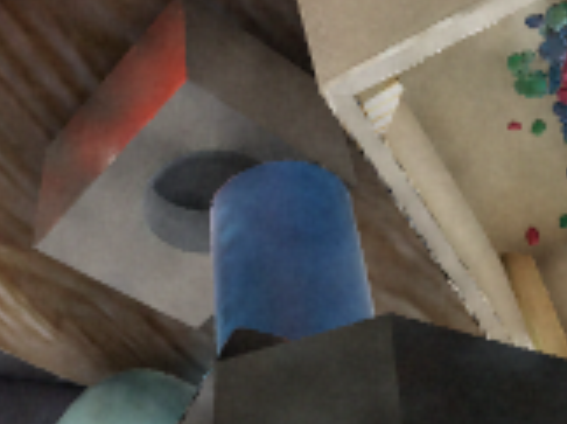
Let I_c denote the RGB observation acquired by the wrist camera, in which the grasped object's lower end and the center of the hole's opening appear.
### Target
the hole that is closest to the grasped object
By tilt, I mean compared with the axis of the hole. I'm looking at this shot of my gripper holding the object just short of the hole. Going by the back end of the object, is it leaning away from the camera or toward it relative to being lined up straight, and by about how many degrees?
Away from the camera, 3°
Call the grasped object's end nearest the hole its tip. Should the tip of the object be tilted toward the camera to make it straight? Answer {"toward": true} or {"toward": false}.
{"toward": false}
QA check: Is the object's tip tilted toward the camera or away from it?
The tip is tilted 3° toward the camera.
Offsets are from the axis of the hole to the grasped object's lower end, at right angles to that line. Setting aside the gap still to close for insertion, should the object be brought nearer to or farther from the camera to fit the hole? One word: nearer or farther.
farther
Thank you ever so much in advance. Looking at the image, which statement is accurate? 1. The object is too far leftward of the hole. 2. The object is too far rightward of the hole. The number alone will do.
2
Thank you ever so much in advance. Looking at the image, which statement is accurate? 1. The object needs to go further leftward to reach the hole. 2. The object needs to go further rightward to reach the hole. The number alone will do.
1
